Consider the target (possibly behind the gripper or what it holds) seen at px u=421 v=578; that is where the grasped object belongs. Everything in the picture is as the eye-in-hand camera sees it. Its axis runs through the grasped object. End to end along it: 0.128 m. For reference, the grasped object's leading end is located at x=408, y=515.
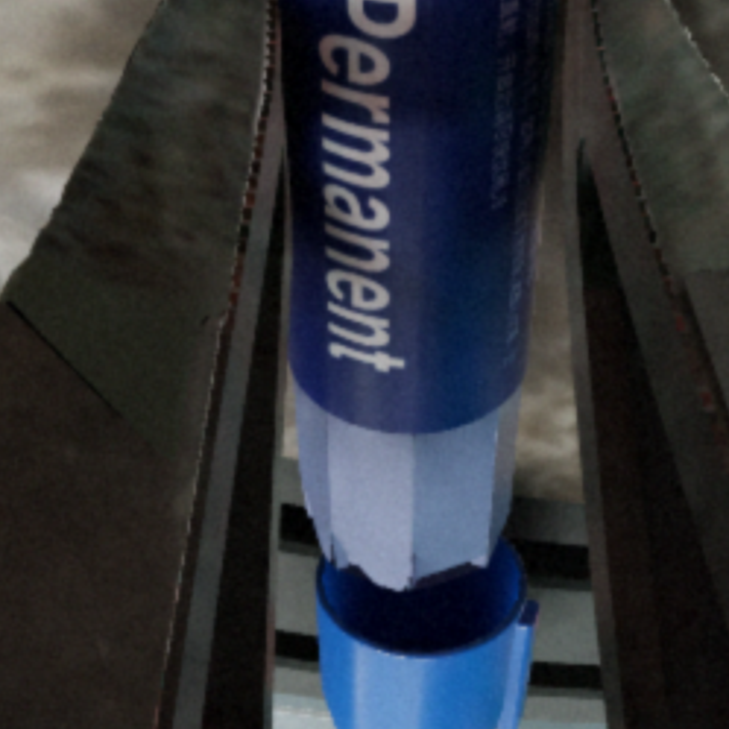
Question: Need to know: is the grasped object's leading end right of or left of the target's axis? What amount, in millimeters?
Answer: left, 1.5 mm
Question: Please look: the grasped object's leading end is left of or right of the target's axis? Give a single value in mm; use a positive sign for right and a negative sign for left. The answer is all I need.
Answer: -1.5
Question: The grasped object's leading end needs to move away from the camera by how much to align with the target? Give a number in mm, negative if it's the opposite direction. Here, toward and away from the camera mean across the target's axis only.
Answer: +1.7
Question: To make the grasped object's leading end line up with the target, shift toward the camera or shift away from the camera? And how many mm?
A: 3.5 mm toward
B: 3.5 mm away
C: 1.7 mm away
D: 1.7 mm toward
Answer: C
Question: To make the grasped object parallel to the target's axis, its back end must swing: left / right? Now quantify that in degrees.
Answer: right, 1°
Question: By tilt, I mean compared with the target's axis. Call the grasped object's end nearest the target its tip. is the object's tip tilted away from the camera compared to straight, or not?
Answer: yes
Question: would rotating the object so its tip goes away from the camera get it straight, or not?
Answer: no
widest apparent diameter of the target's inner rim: 196 px
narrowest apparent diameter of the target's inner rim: 139 px
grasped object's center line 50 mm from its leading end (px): x=412, y=161
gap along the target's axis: 14.2 mm
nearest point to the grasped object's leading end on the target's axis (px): x=424, y=503
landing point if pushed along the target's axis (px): x=405, y=589
